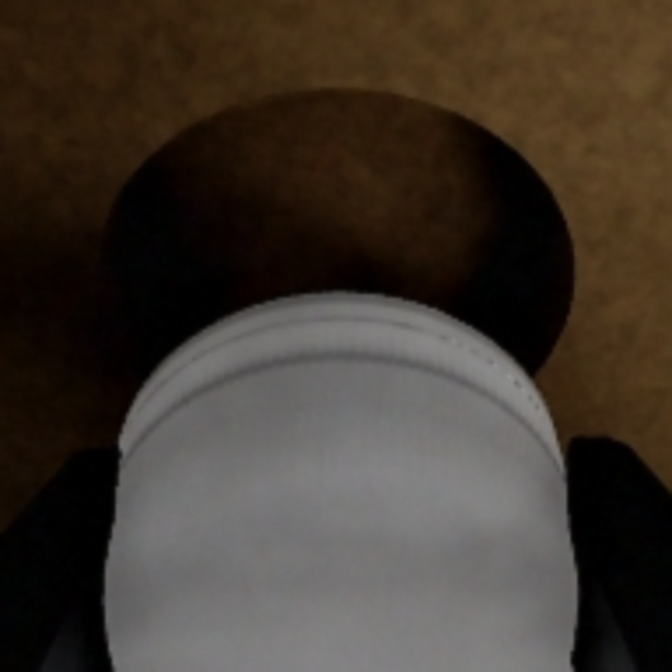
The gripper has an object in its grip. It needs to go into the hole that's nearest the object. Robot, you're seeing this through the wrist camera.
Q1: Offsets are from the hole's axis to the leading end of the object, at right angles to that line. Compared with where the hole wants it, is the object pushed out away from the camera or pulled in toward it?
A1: Pushed out
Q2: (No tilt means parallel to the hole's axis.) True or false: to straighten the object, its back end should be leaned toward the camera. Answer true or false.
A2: false
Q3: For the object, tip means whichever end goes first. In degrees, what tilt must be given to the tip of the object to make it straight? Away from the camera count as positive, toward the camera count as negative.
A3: -7°
